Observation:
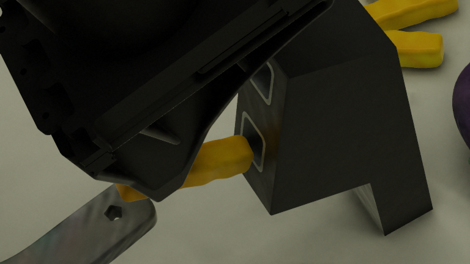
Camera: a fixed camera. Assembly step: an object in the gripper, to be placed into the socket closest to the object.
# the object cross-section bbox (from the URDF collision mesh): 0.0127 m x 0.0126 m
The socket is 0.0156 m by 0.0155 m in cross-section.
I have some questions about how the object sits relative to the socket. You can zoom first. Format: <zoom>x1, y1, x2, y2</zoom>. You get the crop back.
<zoom>170, 80, 290, 200</zoom>
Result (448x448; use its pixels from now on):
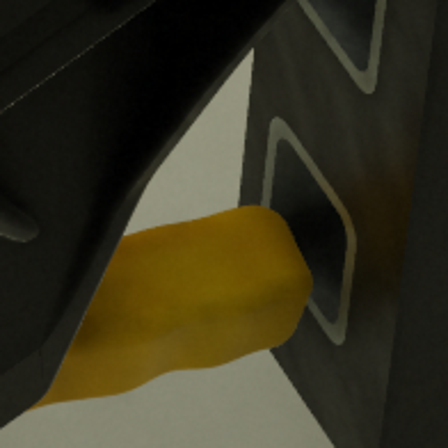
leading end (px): [290, 271]
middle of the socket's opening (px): [307, 230]
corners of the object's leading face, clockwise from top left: [282, 198], [325, 280], [298, 343], [256, 262]
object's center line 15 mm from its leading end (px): [158, 303]
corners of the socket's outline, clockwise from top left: [278, 125], [349, 227], [336, 334], [267, 233]
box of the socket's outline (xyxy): [267, 125, 349, 334]
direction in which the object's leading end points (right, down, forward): [0.89, -0.21, 0.41]
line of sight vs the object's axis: 65°
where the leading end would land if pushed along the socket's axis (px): [308, 265]
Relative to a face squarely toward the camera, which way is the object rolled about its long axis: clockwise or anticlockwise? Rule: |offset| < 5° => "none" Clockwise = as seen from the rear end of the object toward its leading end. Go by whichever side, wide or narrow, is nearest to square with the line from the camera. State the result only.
anticlockwise
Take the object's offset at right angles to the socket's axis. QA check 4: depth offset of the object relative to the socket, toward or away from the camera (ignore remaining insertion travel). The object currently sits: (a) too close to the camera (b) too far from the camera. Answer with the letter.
b
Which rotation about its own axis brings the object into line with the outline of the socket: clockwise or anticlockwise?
anticlockwise
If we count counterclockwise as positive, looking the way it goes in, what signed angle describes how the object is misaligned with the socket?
-11°
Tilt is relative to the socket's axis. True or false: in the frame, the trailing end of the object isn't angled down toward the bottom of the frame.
True
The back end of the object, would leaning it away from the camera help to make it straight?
Yes
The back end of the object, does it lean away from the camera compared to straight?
No
